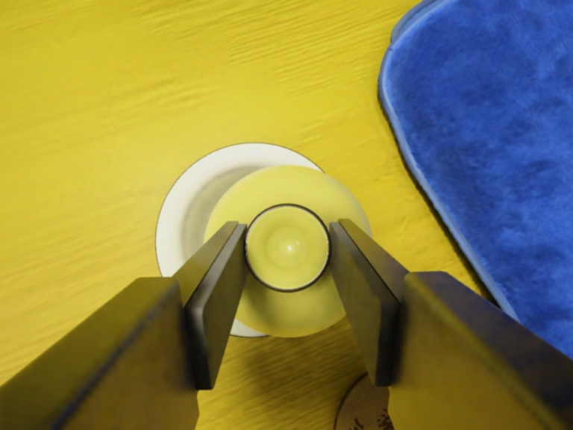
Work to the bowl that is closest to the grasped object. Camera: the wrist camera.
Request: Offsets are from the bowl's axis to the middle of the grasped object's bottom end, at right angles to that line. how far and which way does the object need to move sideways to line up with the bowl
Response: 14.9 mm left

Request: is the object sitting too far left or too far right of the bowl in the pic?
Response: too far right

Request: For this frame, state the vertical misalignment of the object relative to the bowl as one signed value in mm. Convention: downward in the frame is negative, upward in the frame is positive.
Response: -5.5 mm

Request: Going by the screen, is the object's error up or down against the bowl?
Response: The error is down on the screen.

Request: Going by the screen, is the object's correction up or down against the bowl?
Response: The correction is up on the screen.

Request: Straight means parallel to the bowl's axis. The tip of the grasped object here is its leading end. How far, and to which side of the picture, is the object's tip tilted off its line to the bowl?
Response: 4° to the right
